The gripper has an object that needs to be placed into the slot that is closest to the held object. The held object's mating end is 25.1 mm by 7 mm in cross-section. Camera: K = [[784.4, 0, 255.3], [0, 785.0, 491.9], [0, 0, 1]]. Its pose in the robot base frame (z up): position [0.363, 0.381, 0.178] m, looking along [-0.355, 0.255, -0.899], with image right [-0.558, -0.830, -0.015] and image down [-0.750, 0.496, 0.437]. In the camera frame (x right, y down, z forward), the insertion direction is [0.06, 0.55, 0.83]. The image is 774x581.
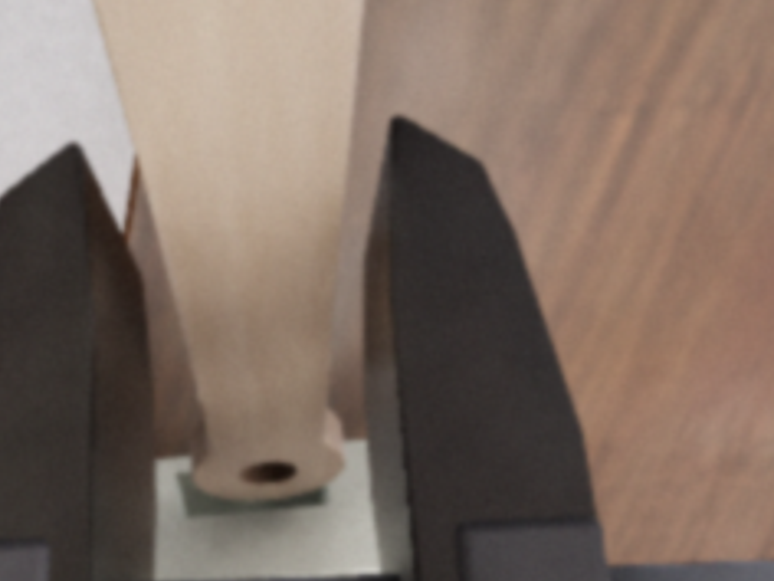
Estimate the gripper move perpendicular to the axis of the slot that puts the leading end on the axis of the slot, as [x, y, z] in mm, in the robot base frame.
[2.7, 2.6, -1.7]
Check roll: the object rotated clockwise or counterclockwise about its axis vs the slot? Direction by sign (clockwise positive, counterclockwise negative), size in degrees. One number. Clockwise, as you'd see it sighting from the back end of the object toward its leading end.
-0.5
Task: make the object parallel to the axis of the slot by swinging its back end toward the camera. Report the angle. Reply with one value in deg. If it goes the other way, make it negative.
-13.4
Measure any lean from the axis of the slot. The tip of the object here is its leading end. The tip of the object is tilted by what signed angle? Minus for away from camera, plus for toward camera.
-13.4°
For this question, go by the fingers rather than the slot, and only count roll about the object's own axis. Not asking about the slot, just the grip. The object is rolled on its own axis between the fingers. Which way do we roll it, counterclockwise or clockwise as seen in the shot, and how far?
Clockwise, 4.1°
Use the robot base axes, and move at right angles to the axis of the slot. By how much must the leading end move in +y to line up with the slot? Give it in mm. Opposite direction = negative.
2.6
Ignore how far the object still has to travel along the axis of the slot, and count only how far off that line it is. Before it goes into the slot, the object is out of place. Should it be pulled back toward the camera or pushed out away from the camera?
Pushed out
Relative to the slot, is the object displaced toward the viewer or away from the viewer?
Toward the viewer
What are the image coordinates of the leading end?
(269, 481)
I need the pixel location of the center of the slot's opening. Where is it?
(251, 488)
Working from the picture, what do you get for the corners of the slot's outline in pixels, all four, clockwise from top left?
(175, 473), (323, 459), (330, 504), (176, 519)
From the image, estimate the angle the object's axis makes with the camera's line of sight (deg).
21.0
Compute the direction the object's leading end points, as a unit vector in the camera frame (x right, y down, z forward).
[0.05, 0.34, 0.94]
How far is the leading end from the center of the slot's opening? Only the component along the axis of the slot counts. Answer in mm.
4.8 mm
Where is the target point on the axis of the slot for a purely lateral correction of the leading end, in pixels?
(249, 473)
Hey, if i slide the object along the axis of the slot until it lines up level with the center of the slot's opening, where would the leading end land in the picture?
(270, 496)
